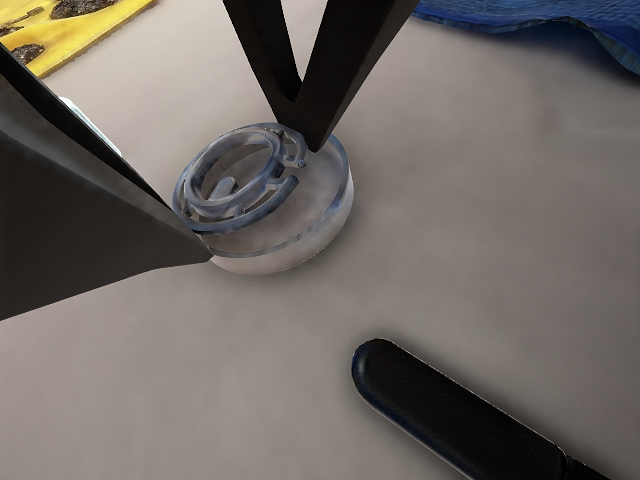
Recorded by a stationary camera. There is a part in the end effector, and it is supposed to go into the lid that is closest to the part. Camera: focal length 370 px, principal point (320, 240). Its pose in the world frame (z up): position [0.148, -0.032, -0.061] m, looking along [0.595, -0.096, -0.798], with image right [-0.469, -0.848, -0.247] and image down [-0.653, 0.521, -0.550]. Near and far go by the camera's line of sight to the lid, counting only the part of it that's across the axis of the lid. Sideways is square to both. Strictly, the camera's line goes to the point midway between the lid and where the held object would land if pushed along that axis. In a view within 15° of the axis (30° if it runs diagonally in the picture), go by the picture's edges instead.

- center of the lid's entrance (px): (261, 181)
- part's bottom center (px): (242, 175)
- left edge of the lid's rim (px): (186, 223)
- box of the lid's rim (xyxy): [183, 124, 343, 252]
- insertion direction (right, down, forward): [0.25, 0.55, 0.80]
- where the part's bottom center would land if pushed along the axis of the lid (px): (248, 184)
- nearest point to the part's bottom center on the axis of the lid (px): (255, 171)
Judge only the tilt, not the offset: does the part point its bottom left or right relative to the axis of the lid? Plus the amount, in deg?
2 degrees right
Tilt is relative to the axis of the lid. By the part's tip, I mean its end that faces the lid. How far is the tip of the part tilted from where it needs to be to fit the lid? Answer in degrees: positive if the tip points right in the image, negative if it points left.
+2°
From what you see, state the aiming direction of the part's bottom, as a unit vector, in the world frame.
[-0.11, -0.04, -0.99]
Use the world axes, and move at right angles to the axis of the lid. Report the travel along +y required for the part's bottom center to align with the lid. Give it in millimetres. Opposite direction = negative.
-3
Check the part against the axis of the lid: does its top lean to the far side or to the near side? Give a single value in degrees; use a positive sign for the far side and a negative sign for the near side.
6
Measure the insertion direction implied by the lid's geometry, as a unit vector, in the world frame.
[0.00, 0.00, -1.00]
